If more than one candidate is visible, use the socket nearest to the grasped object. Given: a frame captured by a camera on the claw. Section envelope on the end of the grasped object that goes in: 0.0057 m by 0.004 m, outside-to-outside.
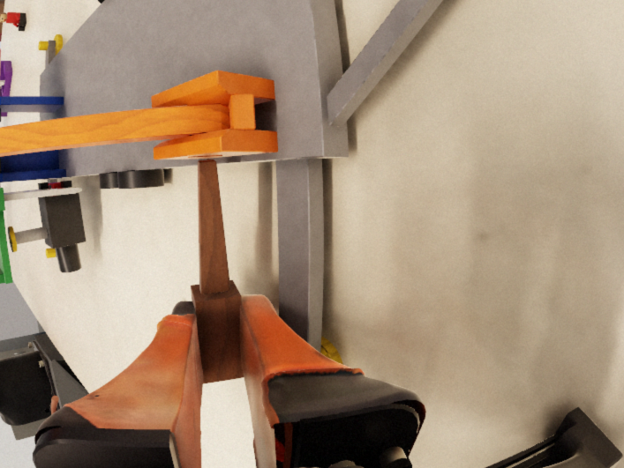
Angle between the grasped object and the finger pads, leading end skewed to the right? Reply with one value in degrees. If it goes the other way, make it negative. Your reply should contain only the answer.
0
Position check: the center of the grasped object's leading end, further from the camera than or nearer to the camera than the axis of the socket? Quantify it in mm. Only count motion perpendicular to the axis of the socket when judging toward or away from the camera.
Hard to tell from this view: somewhere between 24.0 mm nearer and 2.0 mm further. A closer look or another angle would help.
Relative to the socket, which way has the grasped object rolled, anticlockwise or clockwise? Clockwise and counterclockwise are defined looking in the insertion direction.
clockwise
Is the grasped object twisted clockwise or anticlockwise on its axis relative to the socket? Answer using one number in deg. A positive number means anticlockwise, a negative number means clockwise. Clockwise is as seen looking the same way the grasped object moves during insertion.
-10
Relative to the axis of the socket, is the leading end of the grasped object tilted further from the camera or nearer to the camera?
nearer
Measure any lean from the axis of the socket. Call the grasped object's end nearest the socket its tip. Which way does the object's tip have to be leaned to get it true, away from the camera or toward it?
Away
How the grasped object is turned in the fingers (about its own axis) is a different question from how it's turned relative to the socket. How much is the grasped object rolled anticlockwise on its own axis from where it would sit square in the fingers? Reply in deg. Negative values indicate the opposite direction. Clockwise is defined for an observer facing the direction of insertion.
-8
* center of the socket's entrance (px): (205, 155)
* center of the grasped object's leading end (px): (206, 160)
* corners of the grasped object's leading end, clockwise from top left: (197, 160), (214, 159), (216, 160), (198, 162)
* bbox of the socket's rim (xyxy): [189, 154, 220, 157]
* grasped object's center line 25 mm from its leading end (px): (212, 245)
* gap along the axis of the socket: 1.5 mm
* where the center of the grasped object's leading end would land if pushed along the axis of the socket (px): (206, 155)
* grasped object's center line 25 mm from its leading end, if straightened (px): (212, 248)
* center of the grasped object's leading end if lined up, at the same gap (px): (205, 161)
